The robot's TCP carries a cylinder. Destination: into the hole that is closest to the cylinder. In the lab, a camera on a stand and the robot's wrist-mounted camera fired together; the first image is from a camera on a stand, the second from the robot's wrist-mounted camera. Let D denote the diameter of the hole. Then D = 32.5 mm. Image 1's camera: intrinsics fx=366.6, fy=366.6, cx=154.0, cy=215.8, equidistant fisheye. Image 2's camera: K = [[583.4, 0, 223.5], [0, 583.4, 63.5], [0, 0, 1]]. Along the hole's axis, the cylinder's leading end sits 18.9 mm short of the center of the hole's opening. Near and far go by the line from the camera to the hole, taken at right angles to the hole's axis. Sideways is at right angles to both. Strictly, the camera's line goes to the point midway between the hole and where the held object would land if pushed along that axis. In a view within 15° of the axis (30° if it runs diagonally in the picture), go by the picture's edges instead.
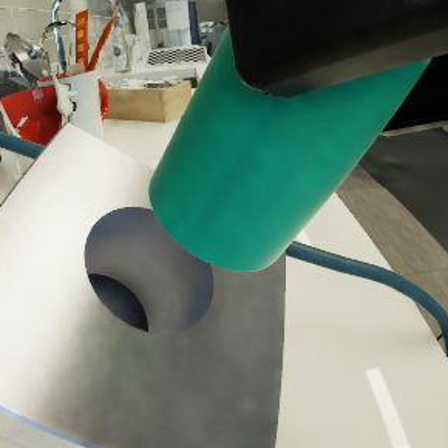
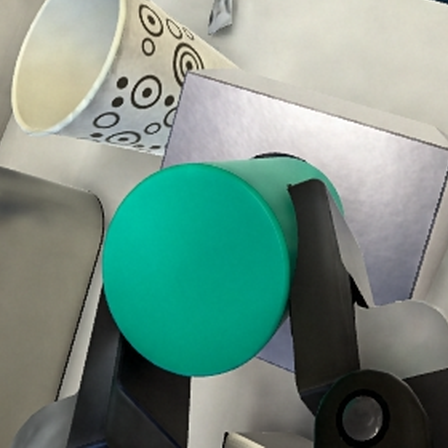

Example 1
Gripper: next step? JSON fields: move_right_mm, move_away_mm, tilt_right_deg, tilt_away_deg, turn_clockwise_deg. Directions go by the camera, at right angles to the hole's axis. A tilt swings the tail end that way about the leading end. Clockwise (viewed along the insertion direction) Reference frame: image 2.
{"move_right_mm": -2.6, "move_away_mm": 5.0, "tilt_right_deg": 9, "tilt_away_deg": 4, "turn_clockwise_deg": 0}
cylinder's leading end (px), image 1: [217, 213]
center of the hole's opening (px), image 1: [153, 265]
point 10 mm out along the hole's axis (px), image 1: [175, 242]
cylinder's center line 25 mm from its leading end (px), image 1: [283, 108]
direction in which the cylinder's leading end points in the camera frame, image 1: [-0.36, 0.69, 0.63]
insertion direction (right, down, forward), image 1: [-0.44, 0.56, 0.70]
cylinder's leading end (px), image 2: [283, 219]
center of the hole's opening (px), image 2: [276, 211]
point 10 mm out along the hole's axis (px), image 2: [270, 220]
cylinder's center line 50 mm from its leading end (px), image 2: [211, 252]
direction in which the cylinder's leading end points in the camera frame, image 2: [0.33, 0.14, 0.93]
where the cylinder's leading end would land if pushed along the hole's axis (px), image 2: [294, 201]
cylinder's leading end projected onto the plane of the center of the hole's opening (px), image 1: [171, 259]
